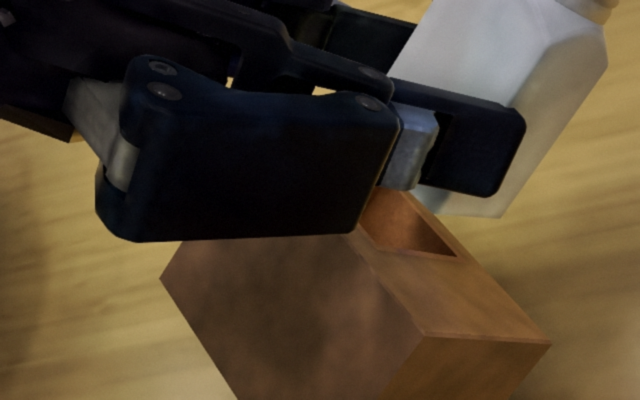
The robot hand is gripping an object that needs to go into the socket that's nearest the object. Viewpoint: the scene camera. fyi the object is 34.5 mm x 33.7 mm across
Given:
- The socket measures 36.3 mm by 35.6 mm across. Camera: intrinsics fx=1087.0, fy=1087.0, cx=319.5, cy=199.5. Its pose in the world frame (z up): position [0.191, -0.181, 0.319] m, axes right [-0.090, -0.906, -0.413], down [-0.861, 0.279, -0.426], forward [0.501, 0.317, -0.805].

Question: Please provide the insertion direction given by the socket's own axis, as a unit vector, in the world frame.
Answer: [-0.45, 0.80, -0.40]

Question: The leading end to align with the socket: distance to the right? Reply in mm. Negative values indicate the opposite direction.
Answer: -4.7

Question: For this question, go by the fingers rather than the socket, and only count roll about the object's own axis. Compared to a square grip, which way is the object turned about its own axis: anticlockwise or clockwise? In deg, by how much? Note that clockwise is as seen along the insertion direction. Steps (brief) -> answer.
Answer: Across its leading end, its midline runs from [384, 141] to [468, 218]
Square in the fingers, that would run from [404, 147] to [447, 212]
So it's rolled about 27° anticlockwise
Answer: Anticlockwise, 27 degrees

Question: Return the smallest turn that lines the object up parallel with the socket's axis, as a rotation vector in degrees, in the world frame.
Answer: [1, 0, -1]

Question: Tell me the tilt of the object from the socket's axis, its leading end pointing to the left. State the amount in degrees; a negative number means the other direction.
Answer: -2

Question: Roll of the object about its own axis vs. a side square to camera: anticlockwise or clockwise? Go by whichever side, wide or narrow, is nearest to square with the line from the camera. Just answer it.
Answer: Clockwise

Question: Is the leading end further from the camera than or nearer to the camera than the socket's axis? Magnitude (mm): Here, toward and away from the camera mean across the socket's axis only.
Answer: Nearer, 7.0 mm

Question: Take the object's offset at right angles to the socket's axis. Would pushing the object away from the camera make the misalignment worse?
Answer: No

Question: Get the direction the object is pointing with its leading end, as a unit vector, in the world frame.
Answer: [-0.46, 0.78, -0.41]

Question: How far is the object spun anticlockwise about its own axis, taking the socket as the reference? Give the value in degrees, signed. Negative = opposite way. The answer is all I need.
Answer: 6

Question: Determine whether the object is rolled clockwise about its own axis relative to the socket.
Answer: No

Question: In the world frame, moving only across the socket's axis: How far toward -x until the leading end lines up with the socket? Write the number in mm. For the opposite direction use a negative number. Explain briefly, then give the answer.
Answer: Move to the right ≈ -4.7 mm, along [-0.60, -0.60, -0.53]
Move further from the camera ≈ 7.0 mm, along [0.67, 0.00, -0.75]
x: -4.7 × -0.6 + 7.0 × 0.67 = 7.5 mm
Answer: -7.5

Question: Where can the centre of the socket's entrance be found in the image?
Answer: [382, 209]

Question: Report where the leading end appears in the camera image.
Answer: [425, 178]

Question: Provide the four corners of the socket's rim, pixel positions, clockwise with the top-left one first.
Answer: [305, 160], [386, 178], [458, 257], [377, 244]

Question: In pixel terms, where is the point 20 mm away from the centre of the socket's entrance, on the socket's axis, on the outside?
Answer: [422, 152]

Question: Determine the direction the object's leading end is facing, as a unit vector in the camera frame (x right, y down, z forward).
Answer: [-0.50, 0.79, 0.35]

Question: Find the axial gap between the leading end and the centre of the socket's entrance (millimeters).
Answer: 16.4 mm

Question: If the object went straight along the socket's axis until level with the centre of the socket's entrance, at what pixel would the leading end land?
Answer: [391, 225]

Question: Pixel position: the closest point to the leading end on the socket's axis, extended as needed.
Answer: [414, 162]

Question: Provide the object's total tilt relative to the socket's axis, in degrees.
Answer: 2 degrees
